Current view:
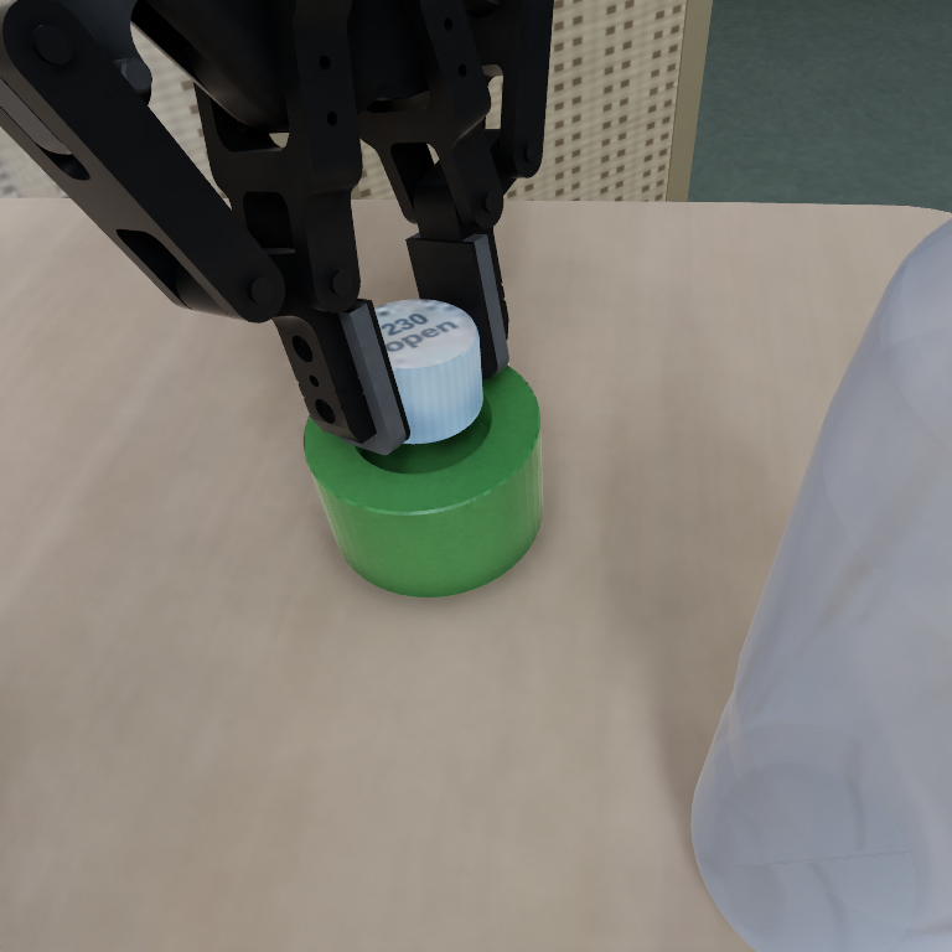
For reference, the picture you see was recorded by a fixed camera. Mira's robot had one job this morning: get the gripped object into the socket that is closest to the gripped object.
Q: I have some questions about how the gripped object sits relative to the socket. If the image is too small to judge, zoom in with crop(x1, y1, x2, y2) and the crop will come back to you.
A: crop(270, 300, 520, 550)
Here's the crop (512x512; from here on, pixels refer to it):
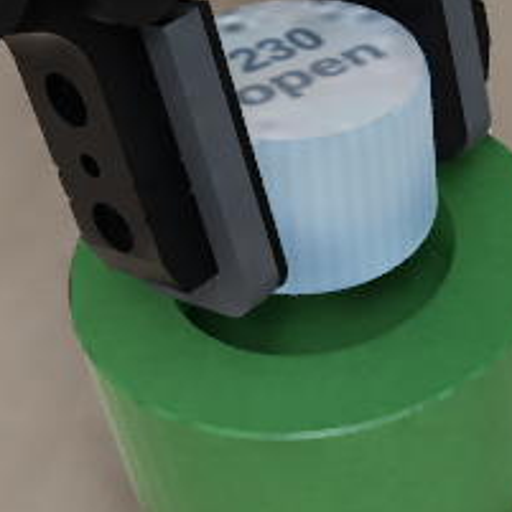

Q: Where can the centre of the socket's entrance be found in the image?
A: [309, 247]

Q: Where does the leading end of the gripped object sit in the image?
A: [305, 212]

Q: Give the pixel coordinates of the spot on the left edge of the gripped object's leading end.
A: [173, 228]

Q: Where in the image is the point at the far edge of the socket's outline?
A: [291, 153]

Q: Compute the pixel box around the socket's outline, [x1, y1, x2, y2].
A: [165, 150, 456, 356]

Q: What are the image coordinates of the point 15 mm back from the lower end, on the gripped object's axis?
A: [296, 115]

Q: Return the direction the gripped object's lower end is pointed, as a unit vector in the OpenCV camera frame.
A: [0.02, 0.73, 0.68]

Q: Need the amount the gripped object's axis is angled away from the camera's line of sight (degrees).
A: 53

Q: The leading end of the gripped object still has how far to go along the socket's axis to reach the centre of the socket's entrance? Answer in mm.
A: 5.3 mm

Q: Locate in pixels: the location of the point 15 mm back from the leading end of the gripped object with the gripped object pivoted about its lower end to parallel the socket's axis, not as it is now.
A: [288, 122]

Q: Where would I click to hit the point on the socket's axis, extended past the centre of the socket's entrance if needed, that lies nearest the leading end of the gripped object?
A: [304, 217]

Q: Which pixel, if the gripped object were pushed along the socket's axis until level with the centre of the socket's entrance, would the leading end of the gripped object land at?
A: [311, 241]

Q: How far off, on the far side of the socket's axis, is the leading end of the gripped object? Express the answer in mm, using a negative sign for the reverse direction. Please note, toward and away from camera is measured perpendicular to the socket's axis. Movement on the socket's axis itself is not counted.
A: 0.9

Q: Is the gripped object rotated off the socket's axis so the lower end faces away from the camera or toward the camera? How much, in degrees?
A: 5° toward

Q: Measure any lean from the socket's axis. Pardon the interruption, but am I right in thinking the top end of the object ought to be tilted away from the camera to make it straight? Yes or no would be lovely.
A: No

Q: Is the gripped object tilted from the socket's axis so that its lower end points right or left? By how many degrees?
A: 5° left

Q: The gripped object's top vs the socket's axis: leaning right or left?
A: right
